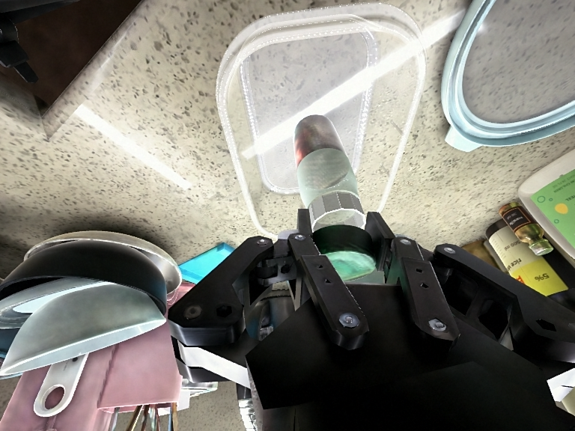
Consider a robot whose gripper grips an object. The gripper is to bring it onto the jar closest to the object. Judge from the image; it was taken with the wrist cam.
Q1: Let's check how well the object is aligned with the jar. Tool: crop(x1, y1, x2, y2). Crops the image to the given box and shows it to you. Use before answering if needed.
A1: crop(270, 190, 380, 300)
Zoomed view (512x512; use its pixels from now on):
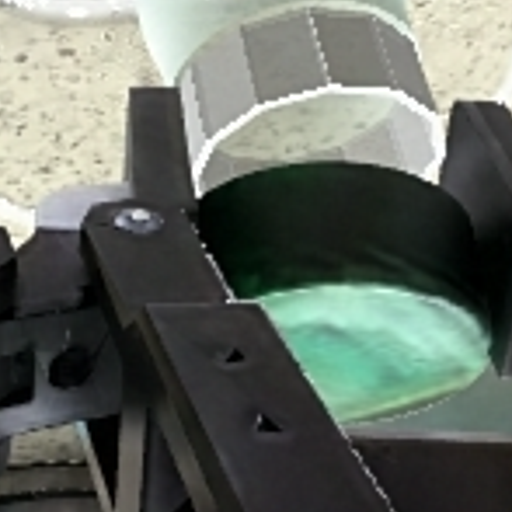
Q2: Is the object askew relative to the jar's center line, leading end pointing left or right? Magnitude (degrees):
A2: right, 8°
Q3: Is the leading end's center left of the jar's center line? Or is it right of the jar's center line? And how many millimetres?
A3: left, 3 mm
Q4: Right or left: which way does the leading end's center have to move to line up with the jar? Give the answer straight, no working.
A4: right
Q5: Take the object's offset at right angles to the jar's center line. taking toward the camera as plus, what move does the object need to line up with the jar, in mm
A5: +3 mm
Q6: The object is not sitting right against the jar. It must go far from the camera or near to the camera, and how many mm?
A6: Near to the camera, by 3 mm.
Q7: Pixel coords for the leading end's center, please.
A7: (316, 247)
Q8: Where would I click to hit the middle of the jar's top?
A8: (316, 169)
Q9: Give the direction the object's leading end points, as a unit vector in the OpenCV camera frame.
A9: [0.04, -0.79, 0.61]
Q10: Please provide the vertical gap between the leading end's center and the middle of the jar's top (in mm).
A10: 10 mm
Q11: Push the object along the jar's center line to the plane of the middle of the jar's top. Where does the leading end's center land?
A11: (300, 185)
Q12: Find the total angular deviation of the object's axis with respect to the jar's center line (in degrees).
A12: 8°
